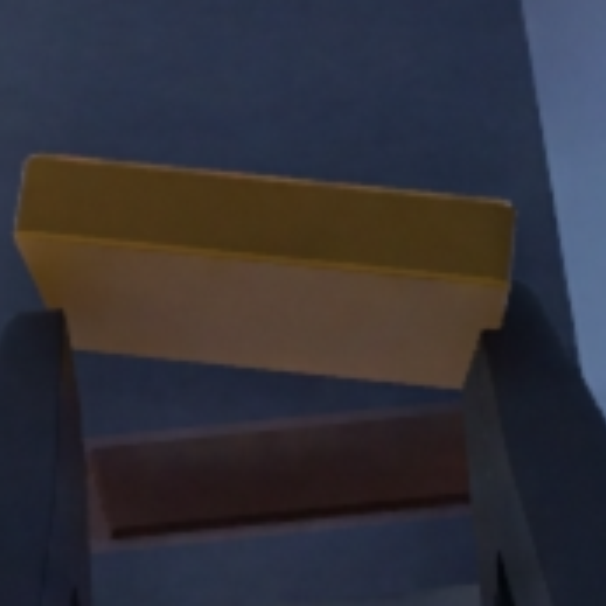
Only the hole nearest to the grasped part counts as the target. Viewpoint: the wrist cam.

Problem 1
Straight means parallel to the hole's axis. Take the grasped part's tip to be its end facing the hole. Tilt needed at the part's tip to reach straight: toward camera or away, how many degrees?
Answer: Toward, 12°
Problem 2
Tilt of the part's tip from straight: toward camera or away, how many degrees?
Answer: Away, 12°
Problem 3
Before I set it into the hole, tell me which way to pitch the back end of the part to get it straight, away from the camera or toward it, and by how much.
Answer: Away from the camera by 12°
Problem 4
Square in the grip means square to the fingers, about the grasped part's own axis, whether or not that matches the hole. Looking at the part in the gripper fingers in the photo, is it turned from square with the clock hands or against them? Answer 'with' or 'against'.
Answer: with
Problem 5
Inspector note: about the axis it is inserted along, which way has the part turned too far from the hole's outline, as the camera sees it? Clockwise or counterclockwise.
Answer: clockwise
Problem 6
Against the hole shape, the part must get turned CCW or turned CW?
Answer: CCW
